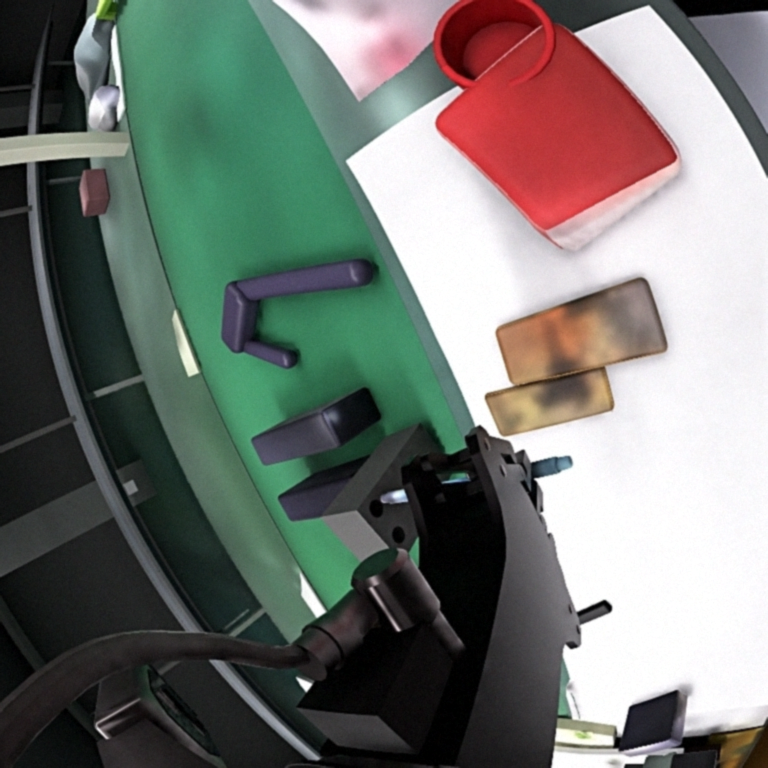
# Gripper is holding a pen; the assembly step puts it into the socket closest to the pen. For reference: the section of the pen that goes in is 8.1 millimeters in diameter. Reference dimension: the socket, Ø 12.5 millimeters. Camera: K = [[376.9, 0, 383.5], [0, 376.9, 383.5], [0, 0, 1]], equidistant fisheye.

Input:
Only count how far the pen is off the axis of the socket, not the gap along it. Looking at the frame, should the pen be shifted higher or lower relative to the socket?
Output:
Lower

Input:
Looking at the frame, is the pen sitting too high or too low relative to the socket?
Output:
Too high

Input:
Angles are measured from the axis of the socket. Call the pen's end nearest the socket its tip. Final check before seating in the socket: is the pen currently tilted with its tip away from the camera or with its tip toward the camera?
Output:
It is tilted with its tip 5° away from the camera.

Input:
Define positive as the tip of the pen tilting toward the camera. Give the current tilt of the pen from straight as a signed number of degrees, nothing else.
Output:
-5

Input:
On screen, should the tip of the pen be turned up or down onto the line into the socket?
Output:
down

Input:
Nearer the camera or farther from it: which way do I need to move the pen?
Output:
Nearer the camera.

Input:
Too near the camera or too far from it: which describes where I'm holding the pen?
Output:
Too far from it.

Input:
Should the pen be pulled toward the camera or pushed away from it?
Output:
pulled
